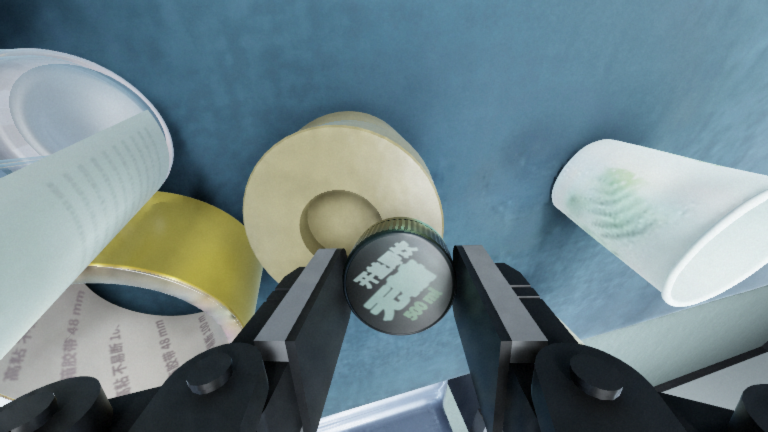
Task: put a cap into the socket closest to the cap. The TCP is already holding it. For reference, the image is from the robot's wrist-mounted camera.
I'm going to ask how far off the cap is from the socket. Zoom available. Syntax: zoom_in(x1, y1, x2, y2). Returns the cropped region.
zoom_in(250, 90, 550, 390)
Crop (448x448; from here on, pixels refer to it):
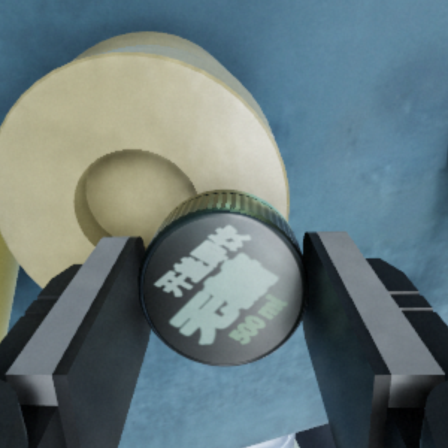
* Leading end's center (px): [224, 259]
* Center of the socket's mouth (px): [136, 210]
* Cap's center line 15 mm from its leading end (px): [224, 292]
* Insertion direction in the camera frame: [0.06, -0.38, 0.92]
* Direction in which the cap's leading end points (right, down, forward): [0.07, -0.21, 0.98]
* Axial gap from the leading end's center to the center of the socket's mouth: 18.6 mm
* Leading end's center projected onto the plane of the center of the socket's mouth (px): [225, 220]
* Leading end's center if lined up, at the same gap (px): [119, 248]

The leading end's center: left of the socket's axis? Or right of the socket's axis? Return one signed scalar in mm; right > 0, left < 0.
22.4

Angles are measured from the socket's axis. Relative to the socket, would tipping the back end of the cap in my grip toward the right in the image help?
Yes

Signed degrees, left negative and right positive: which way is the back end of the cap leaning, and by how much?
-3°

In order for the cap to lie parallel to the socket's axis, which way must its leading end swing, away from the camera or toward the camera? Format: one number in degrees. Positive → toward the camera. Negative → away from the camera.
10

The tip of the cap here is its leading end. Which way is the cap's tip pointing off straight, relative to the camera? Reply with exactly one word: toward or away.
away
